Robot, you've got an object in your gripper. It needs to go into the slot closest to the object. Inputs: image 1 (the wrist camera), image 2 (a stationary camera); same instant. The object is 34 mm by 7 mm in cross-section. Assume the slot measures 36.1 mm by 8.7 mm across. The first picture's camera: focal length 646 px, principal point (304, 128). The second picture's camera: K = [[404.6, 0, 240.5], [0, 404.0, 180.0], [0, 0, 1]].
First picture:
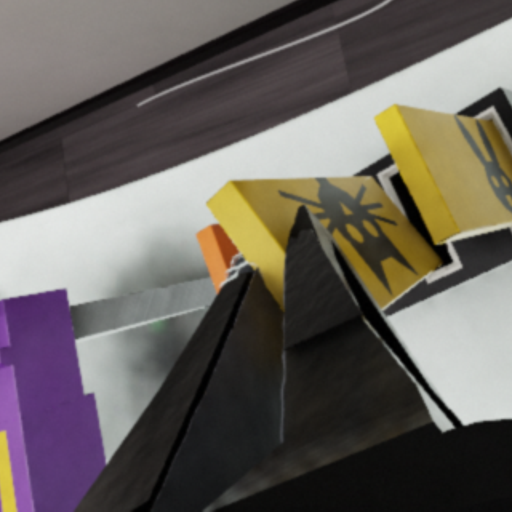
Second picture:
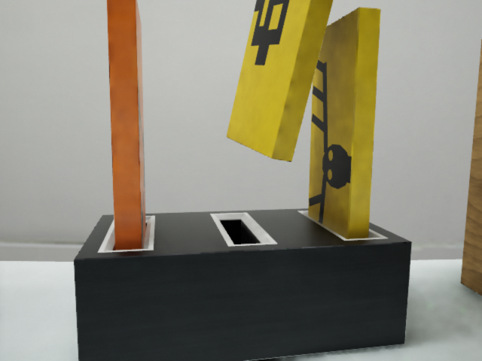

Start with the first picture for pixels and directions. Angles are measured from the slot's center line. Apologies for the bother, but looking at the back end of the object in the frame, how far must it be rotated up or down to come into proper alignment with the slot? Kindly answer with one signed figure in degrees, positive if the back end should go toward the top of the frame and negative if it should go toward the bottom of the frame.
+2°

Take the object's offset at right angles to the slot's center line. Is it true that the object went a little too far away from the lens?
No

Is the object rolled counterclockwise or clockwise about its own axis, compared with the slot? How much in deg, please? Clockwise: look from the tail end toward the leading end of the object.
counterclockwise, 13°

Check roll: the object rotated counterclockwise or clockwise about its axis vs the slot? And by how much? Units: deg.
counterclockwise, 13°

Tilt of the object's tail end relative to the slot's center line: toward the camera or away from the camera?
toward

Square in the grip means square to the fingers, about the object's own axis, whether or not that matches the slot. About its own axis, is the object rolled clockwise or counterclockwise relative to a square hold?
counterclockwise

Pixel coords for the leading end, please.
(397, 224)

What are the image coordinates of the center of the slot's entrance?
(418, 218)

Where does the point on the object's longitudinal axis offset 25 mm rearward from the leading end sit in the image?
(376, 232)

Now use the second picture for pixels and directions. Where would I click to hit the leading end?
(255, 148)

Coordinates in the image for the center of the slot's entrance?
(239, 226)

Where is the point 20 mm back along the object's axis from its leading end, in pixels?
(270, 84)

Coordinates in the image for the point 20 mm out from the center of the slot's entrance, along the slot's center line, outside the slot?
(239, 165)

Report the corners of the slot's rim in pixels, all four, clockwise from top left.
(215, 214), (242, 213), (270, 242), (234, 244)

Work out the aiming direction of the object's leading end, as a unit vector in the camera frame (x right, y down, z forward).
[-0.22, 0.96, 0.19]

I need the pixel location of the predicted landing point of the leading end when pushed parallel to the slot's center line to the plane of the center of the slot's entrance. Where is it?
(254, 227)

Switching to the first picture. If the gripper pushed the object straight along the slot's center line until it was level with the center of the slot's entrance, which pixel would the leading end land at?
(432, 219)
